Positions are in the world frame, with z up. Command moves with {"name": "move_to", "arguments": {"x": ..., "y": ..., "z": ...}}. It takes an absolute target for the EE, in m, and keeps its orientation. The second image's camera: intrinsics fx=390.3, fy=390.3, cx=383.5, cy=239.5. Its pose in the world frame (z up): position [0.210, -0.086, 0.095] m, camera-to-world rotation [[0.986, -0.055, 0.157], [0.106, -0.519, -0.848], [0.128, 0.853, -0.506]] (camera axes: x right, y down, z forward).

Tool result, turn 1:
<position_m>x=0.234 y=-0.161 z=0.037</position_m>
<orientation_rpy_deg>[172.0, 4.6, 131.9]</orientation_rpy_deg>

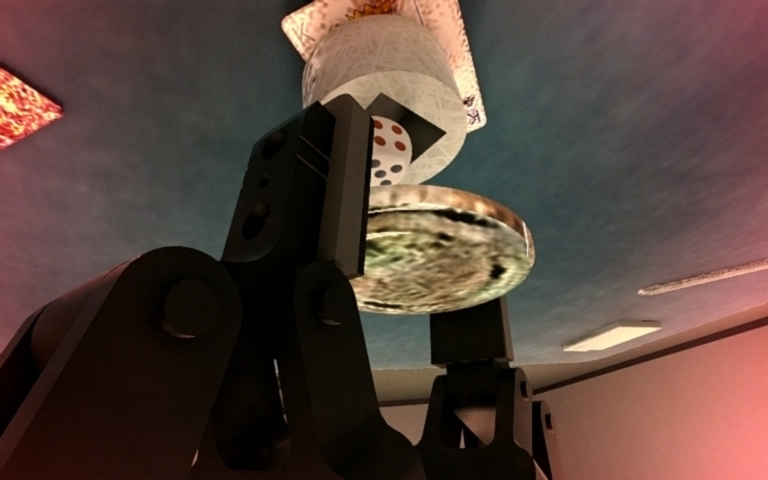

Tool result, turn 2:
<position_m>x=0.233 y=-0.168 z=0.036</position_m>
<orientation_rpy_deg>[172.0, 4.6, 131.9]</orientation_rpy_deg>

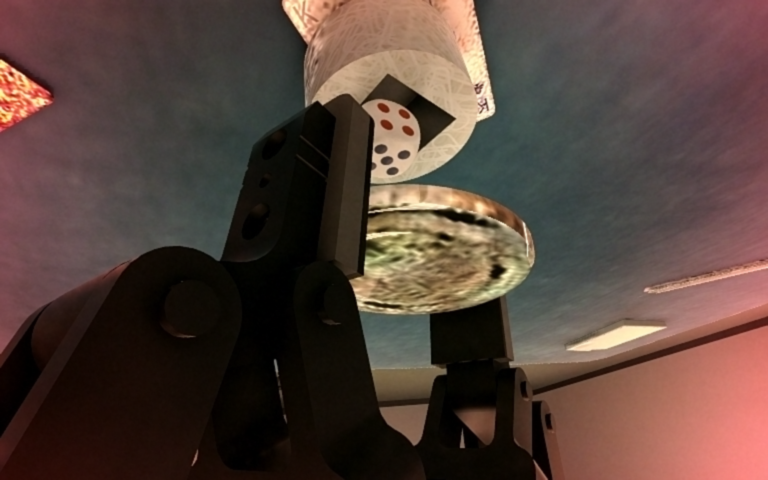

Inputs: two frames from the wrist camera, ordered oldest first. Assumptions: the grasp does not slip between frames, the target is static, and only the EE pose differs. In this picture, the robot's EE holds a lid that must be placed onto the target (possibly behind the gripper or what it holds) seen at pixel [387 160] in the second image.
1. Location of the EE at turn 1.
x=0.234 y=-0.161 z=0.037

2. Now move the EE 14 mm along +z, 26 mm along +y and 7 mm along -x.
{"name": "move_to", "arguments": {"x": 0.226, "y": -0.142, "z": 0.050}}

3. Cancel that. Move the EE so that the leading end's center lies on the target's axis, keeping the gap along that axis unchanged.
{"name": "move_to", "arguments": {"x": 0.234, "y": -0.172, "z": 0.036}}
